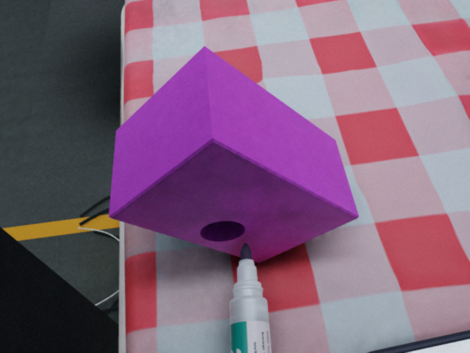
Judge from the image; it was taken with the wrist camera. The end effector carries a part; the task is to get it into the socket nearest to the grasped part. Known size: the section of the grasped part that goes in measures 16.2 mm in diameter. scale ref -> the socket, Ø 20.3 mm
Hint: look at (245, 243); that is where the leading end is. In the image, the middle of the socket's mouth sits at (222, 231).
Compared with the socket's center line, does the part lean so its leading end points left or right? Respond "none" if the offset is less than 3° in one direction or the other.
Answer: right
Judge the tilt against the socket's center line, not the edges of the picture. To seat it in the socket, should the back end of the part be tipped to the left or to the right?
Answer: right
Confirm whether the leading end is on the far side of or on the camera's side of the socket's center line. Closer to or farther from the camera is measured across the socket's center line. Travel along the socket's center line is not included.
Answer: far side
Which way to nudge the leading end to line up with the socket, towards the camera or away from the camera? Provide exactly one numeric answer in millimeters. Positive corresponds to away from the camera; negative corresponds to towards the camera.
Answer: -8.3
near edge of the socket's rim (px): (221, 221)
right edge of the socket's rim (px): (245, 229)
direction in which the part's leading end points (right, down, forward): [-0.03, -0.85, 0.52]
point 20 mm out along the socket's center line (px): (226, 274)
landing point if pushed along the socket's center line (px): (244, 237)
